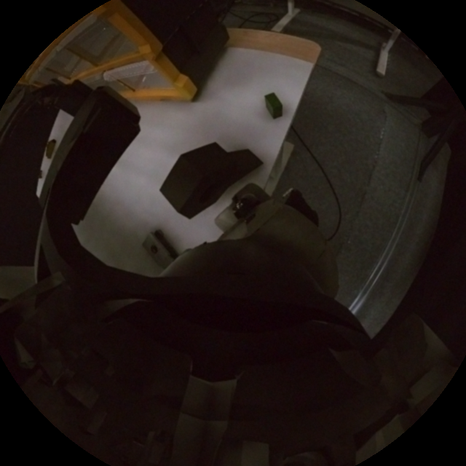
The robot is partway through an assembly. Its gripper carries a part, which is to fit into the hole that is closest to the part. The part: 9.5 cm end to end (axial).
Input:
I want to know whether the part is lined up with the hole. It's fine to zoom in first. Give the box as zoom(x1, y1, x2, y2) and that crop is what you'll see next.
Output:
zoom(150, 160, 250, 260)
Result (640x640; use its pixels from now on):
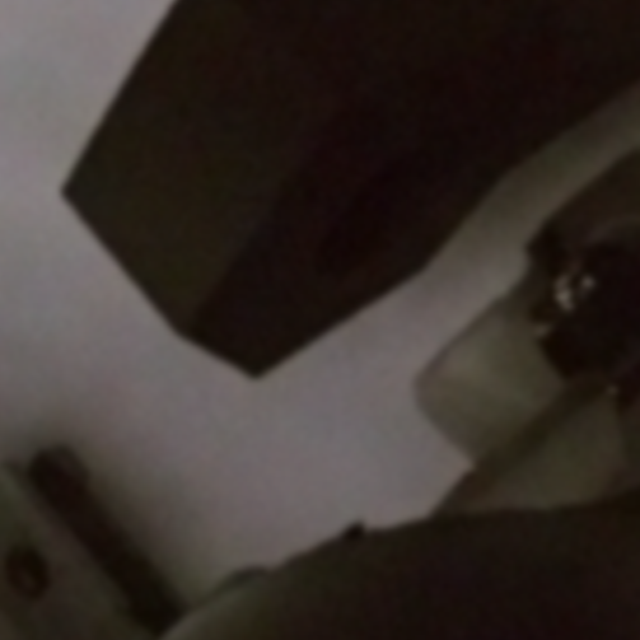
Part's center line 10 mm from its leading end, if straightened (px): (522, 374)
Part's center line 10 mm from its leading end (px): (523, 374)
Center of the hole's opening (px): (391, 208)
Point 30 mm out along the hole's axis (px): (531, 357)
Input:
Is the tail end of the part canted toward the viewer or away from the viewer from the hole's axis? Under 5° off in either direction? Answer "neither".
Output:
Away
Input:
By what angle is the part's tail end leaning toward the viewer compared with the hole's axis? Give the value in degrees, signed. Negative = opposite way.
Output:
-13
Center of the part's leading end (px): (473, 321)
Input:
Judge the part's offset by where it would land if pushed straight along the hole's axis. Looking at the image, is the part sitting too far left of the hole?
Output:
Yes
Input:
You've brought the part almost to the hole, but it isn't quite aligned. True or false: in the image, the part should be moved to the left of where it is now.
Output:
False
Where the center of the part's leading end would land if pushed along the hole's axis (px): (374, 215)
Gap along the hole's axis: 2.12 cm
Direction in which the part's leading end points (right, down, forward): [-0.68, -0.72, -0.14]
